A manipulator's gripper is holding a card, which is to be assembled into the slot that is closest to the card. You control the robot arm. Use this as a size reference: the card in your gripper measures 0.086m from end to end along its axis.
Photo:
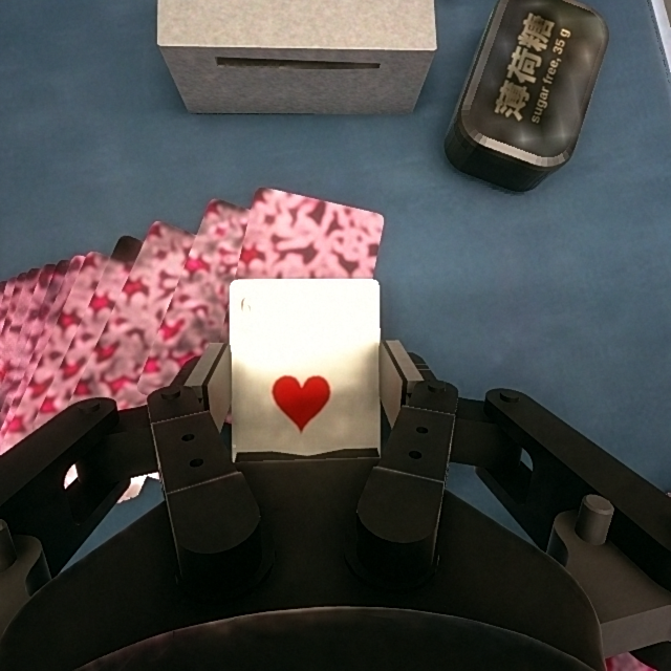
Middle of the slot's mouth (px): (299, 65)
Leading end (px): (305, 279)
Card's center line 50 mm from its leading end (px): (306, 410)
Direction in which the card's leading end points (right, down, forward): [-0.01, -1.00, -0.04]
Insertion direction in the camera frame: [-0.03, -0.99, 0.10]
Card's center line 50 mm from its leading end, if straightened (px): (308, 413)
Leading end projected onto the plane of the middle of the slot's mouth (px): (300, 84)
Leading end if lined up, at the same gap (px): (304, 272)
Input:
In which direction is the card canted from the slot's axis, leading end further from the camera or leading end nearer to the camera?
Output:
Nearer
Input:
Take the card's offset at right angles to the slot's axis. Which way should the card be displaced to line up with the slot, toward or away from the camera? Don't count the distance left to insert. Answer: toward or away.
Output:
toward
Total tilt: 8°
